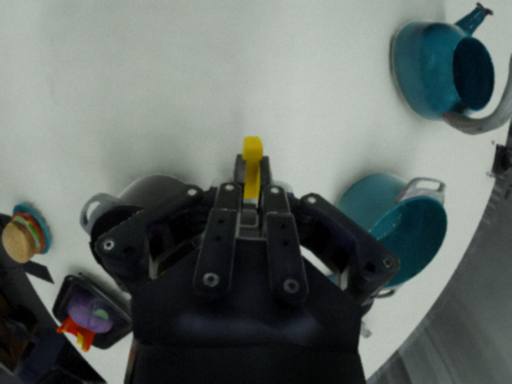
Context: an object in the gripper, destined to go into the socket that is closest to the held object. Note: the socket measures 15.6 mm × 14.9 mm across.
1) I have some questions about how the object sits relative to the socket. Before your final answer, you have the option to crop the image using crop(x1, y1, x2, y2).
crop(200, 140, 310, 250)
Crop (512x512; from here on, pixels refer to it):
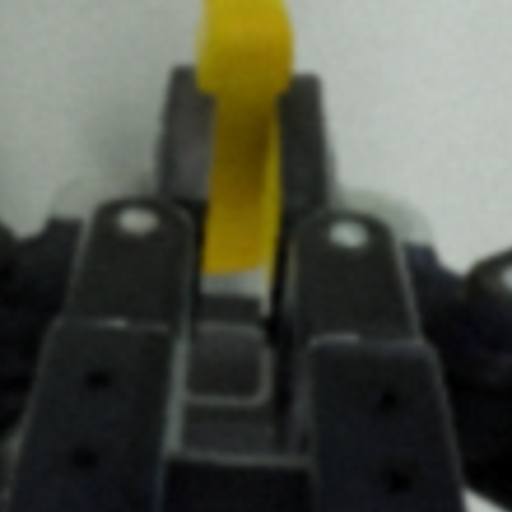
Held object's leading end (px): (223, 253)
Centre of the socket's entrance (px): (219, 363)
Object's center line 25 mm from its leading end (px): (233, 151)
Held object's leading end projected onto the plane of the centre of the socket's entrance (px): (218, 337)
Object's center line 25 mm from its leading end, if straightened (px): (230, 145)

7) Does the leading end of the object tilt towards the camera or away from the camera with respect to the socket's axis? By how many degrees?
2 deg away

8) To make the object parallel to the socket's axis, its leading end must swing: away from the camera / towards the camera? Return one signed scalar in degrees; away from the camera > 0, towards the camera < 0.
-2

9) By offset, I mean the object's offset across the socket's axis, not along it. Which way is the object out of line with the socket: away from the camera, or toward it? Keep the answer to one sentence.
It is out of line away from the camera.

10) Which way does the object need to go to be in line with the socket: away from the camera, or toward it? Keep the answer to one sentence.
It needs to go toward the camera.

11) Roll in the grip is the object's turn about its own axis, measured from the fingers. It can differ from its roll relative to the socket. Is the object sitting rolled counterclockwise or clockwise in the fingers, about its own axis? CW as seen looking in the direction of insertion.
Counterclockwise
